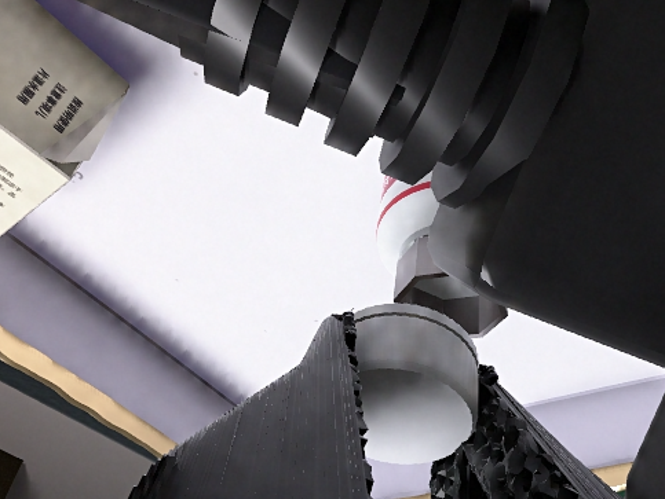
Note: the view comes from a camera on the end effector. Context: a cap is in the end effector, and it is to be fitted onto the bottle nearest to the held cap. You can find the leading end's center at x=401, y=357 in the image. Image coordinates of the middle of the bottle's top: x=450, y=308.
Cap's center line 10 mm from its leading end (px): x=397, y=396
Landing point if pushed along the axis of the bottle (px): x=407, y=298
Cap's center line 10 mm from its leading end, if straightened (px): x=397, y=401
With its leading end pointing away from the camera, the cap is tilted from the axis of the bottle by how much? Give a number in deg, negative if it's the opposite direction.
8
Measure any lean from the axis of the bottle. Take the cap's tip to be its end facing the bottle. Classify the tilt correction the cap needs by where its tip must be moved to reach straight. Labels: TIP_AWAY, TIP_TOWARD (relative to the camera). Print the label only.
TIP_TOWARD
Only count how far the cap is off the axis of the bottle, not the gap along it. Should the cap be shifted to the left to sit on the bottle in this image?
No
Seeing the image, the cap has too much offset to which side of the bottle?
The left
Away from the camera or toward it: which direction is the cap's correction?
Away from the camera.
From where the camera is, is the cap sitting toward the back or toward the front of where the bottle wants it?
front
